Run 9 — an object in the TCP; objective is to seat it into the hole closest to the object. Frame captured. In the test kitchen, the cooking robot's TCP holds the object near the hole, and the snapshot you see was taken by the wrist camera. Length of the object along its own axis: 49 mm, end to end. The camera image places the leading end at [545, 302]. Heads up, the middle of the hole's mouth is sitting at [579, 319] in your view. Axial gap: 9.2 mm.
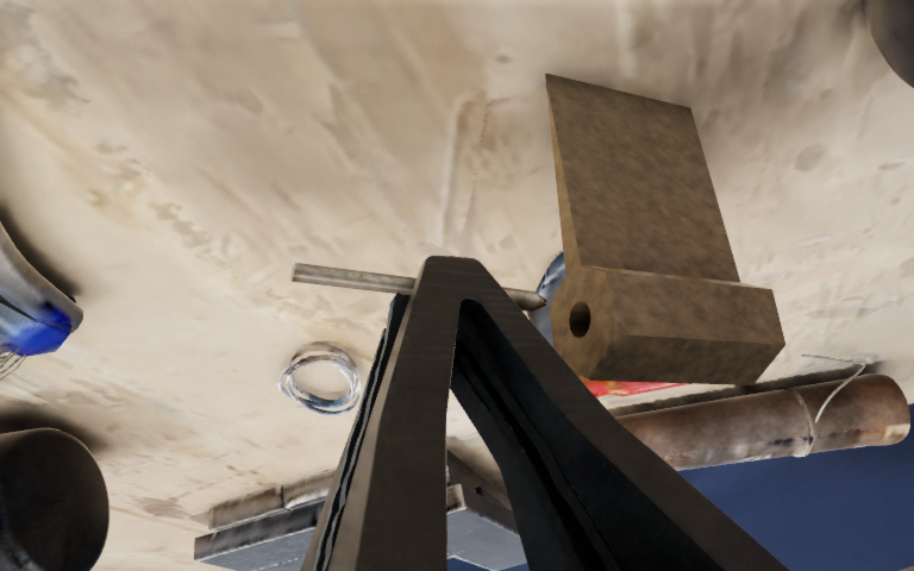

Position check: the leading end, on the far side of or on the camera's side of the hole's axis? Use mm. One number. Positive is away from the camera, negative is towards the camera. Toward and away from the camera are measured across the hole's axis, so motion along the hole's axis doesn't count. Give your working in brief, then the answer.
Leading end at [545, 302], hole at [579, 319]
Gap along the axis ≈ 9.2 mm
Pushed straight in, it lands at [585, 306]
Its miss has a component of 4.9 px towards the camera
Scale that way ≈ 2.89 px/mm
Offset = 4.9 / 2.89 = 1.7 mm
Answer: -1.7
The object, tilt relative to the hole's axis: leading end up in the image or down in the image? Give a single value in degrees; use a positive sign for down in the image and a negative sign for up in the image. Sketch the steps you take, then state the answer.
Leading end at [545, 302]
30 mm back along its center line: [399, 284]
If it were straight, that would be at [399, 290]
The difference has a component of 6.0 px up in the image
At about 5.7 px/mm, that's 6.0 / 5.7 = 1.1 mm
Its rear end leans asin(1.1 / 30) = 2° that way, so its leading end points down in the image
Answer: 2
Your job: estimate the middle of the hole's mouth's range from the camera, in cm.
14.1 cm
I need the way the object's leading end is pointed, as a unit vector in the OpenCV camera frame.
[0.91, 0.12, 0.40]
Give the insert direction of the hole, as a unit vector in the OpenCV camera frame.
[0.91, 0.08, 0.41]
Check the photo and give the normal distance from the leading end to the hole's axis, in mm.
3.2 mm
